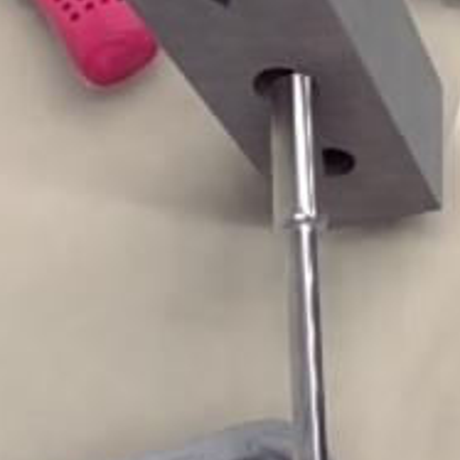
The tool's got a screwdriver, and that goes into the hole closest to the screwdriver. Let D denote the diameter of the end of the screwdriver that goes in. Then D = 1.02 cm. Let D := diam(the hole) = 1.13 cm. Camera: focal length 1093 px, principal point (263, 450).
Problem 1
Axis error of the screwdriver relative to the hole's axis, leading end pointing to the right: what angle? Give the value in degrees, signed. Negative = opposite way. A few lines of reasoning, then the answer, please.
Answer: Leading end at (294, 89)
50 mm back along its center line: (304, 309)
If it were straight, that would be at (283, 310)
The difference has a component of 20.8 px to the right
At about 5.29 px/mm, that's 20.8 / 5.29 = 3.9 mm
Its rear end leans asin(3.9 / 50) = 4° that way, so its leading end points to the left
So: -4
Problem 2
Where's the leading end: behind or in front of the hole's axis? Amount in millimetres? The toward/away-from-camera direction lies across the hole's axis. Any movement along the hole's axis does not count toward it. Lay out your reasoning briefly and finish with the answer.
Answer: Leading end at (294, 89), hole at (279, 85)
Gap along the axis ≈ 2.2 mm
Pushed straight in, it lands at (295, 80)
Its miss has a component of 6.1 px toward the viewer
Scale that way ≈ 3.12 px/mm
Offset = 6.1 / 3.12 = 2.0 mm
So: In front, 2.0 mm
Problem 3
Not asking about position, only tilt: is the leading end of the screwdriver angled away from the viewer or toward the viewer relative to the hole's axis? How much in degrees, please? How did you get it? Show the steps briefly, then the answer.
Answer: If it were straight, the screwdriver would be seen about 53° from end-on
It's seen about 52° from end-on
Its rear end leans 53 - 52 = 1° toward the viewer, so its leading end points away from the viewer
So: Away, 1 degree
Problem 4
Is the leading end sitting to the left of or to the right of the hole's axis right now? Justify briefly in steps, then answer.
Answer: Leading end at (294, 89), hole at (279, 85)
Gap along the axis ≈ 2.2 mm
Pushed straight in, it lands at (295, 80)
Its miss has a component of 14.8 px to the right
Scale that way ≈ 4.86 px/mm
Offset = 14.8 / 4.86 = 3.0 mm
So: Right
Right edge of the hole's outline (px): (307, 86)
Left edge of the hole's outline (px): (252, 84)
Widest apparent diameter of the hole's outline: 55 px
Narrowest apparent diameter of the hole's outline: 35 px
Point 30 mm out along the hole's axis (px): (272, 212)
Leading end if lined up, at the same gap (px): (279, 94)
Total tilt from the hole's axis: 5 degrees
